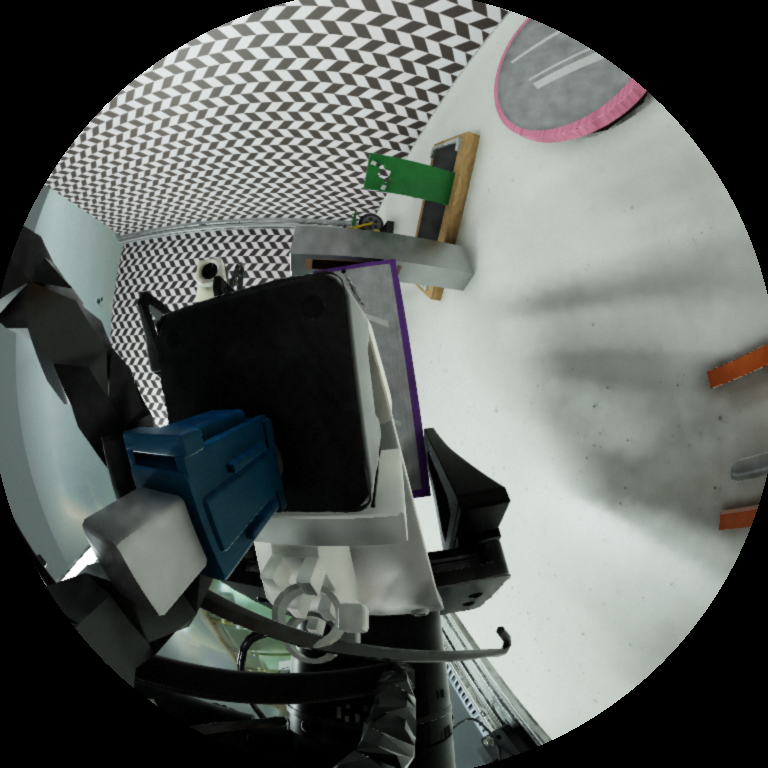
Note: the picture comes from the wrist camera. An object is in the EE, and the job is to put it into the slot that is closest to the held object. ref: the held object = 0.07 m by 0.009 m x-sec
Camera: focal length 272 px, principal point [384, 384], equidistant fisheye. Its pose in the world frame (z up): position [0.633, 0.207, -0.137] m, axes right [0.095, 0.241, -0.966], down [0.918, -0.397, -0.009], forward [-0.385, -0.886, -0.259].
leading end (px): [354, 267]
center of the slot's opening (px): [353, 266]
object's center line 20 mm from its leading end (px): [355, 285]
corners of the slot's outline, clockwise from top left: [312, 259], [396, 265], [392, 274], [311, 268]
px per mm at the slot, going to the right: 1.2
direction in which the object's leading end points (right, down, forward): [-0.11, -0.95, 0.30]
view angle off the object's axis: 47.3°
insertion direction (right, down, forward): [-0.10, -0.92, 0.39]
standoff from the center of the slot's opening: 4.2 mm
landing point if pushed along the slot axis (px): [353, 264]
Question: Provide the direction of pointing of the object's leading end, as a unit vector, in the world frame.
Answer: [-1.00, 0.08, 0.03]
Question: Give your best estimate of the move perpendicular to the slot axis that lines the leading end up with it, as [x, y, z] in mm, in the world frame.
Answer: [0.0, -2.2, -0.4]
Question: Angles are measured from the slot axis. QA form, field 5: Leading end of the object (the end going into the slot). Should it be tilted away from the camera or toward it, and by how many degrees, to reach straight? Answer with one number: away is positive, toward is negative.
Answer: 4.9°
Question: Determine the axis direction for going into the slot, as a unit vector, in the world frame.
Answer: [-1.00, 0.00, 0.00]
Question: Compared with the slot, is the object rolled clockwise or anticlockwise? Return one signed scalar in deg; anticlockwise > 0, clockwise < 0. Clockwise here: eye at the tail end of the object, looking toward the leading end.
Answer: 17.7
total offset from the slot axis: 2.2 mm
